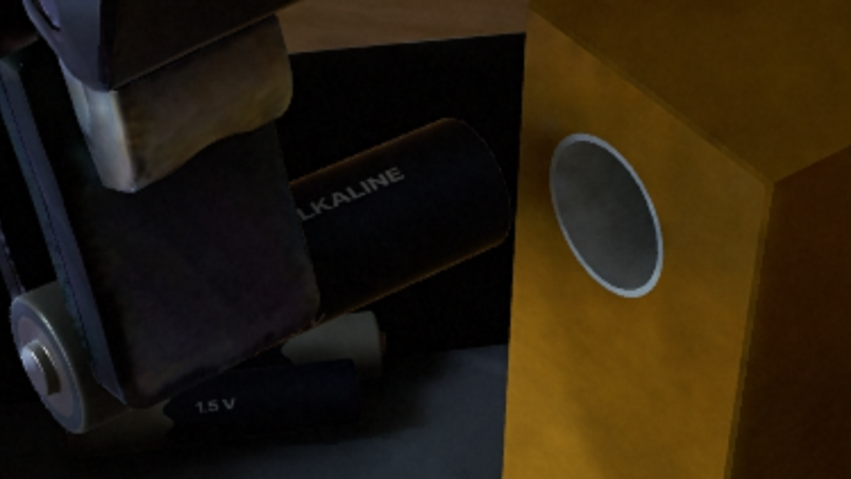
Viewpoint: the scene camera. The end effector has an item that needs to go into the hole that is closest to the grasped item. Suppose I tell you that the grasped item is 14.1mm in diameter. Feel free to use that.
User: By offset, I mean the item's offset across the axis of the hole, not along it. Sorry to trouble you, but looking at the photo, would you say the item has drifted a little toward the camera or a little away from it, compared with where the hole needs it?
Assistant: away

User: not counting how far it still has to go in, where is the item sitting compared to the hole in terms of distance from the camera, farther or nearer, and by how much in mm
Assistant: farther, 7.1 mm

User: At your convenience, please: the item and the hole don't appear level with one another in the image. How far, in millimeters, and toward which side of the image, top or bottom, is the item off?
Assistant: Toward the top, 9.0 mm

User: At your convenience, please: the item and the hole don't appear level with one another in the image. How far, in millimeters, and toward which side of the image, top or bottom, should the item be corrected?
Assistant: Toward the bottom, 9.0 mm

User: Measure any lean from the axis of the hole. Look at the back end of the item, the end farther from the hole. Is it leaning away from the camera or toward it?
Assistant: Away

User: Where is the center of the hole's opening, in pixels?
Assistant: [605, 216]

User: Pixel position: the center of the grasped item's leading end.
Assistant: [473, 180]

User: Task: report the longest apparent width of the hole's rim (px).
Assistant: 160 px

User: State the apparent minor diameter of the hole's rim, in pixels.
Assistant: 85 px

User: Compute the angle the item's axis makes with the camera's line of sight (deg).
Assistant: 63.2 deg

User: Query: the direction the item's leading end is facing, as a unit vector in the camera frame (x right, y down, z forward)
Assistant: [0.78, -0.42, 0.47]

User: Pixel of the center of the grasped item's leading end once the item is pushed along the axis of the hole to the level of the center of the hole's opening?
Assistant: [536, 152]

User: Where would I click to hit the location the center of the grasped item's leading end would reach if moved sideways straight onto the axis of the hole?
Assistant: [542, 246]

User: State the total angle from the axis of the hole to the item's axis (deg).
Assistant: 3.2 deg
